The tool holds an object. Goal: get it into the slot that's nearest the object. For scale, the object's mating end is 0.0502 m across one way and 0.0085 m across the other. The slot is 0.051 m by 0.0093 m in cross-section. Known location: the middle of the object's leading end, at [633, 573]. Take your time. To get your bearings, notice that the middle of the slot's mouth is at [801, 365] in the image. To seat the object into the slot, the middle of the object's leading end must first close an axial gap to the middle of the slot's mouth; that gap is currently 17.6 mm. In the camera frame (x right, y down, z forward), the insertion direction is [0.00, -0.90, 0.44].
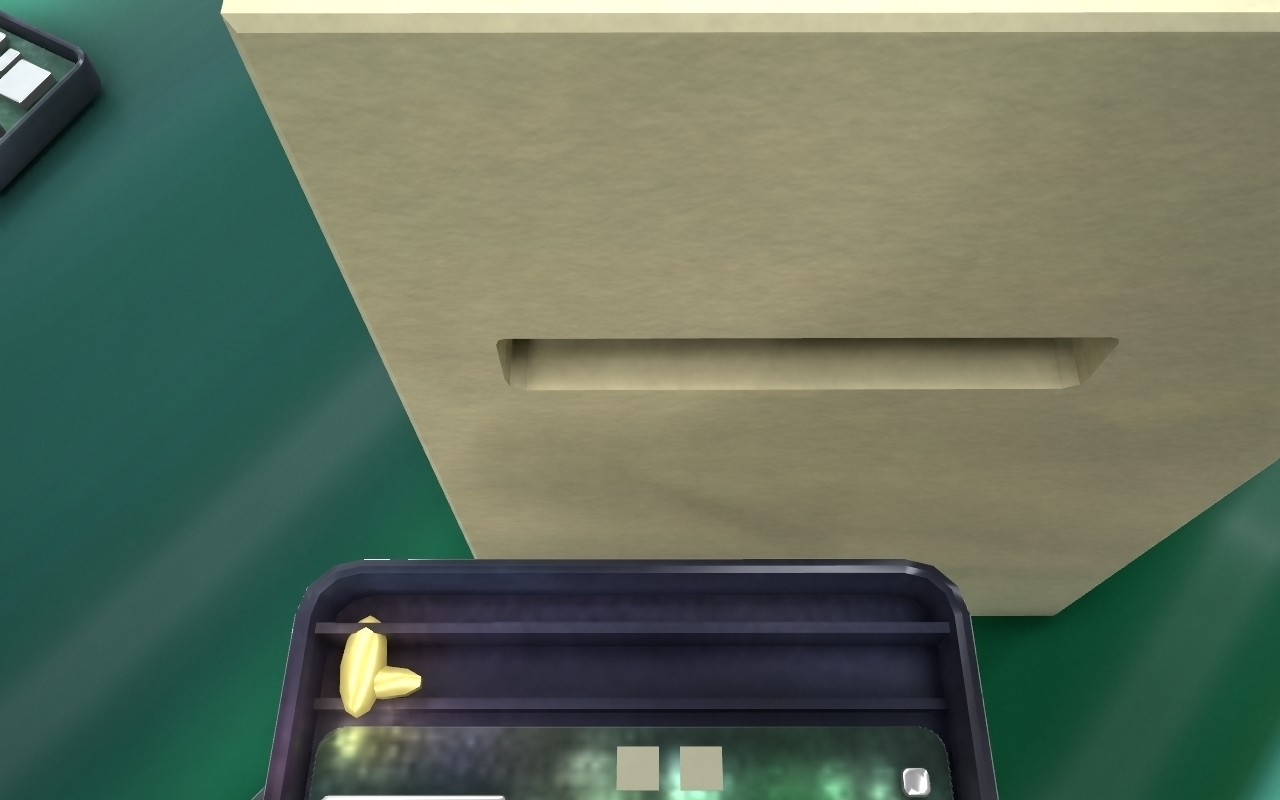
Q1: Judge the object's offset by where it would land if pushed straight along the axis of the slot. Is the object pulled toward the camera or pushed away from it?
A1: pushed
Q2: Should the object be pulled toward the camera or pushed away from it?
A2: pulled
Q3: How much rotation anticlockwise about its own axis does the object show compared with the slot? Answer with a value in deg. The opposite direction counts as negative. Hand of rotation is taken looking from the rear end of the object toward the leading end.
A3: 0
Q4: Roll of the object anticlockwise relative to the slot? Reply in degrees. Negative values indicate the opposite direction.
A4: 0
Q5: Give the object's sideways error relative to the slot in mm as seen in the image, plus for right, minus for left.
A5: -14.4 mm
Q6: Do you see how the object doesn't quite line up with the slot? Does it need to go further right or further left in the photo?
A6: It needs to go further right.
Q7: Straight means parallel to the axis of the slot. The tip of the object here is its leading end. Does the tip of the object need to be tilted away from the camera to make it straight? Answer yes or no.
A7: no
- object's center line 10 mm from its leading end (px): [632, 701]
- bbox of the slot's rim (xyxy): [494, 337, 1123, 390]
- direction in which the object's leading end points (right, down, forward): [0.00, -0.87, 0.49]
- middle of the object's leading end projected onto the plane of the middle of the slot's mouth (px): [632, 375]
